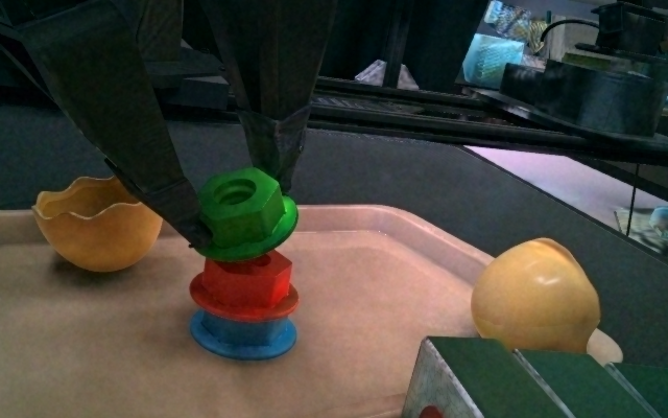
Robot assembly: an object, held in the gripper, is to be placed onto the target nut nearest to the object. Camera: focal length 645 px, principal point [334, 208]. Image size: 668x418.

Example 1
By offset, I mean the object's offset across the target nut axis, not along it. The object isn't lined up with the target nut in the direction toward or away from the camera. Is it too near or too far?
Too far
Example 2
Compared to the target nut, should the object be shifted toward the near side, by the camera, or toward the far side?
Toward the near side, 4.4 mm.
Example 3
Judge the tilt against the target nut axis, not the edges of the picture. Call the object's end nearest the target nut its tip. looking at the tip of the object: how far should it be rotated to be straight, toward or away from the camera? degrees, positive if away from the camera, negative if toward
-18°
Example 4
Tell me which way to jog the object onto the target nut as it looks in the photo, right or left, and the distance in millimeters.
Right, 3.2 millimeters
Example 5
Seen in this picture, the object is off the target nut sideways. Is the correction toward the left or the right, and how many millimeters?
Toward the right, 3.2 mm
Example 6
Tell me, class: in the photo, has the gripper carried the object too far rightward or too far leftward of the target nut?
It has carried it too far leftward.
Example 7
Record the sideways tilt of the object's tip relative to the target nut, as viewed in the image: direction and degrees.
Right, 19°
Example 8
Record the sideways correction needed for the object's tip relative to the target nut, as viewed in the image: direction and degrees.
Left, 19°
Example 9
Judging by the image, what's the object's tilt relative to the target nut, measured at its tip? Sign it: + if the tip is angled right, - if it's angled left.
19°
